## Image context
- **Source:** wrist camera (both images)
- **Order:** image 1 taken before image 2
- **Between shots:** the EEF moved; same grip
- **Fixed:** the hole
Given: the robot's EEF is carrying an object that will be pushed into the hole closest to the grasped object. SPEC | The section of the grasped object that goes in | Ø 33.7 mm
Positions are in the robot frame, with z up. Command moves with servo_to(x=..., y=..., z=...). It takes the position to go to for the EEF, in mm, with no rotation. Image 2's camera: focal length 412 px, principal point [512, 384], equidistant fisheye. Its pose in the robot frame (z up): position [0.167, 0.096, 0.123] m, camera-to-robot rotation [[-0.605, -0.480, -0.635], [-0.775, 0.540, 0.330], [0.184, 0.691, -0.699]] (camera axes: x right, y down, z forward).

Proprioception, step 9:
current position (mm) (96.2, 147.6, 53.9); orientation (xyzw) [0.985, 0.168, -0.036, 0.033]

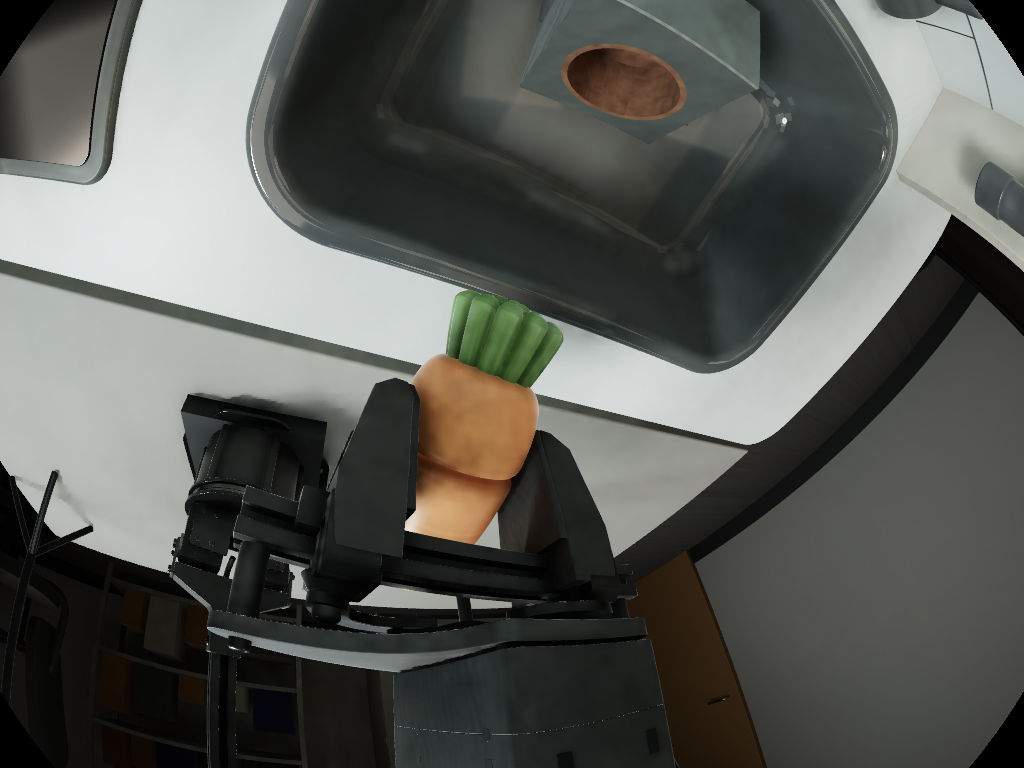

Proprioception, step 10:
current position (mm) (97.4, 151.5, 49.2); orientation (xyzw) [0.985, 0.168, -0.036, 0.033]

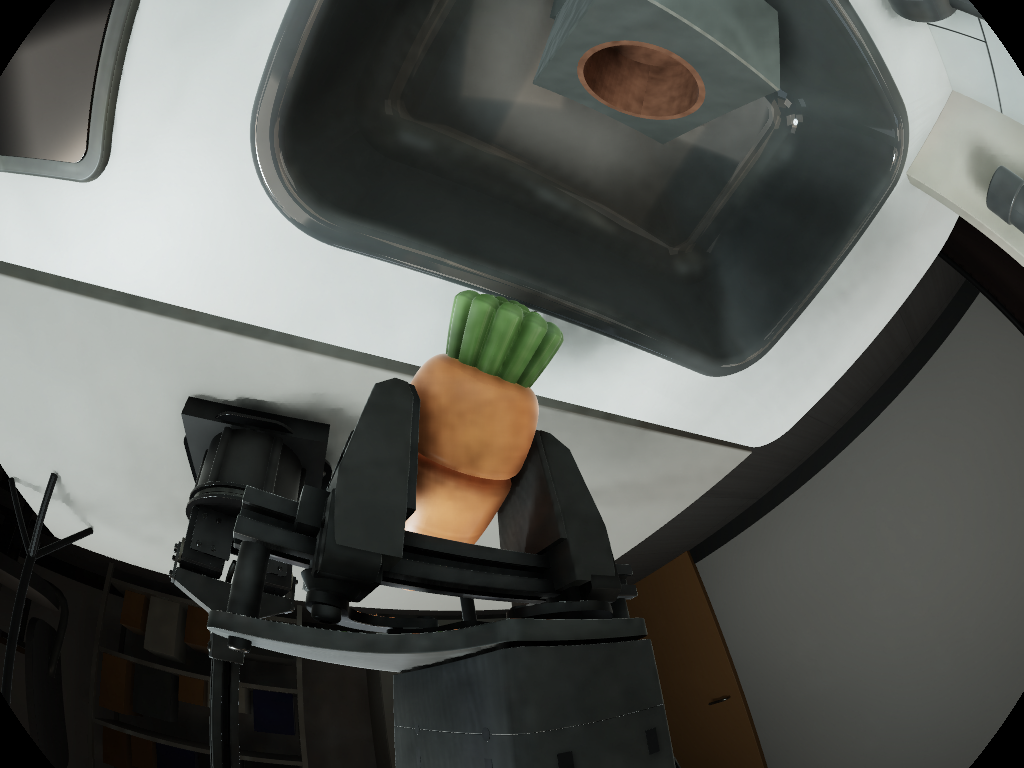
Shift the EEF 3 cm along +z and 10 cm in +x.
servo_to(x=197.4, y=151.5, z=79.2)

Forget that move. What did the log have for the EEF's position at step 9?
(96.2, 147.6, 53.9)
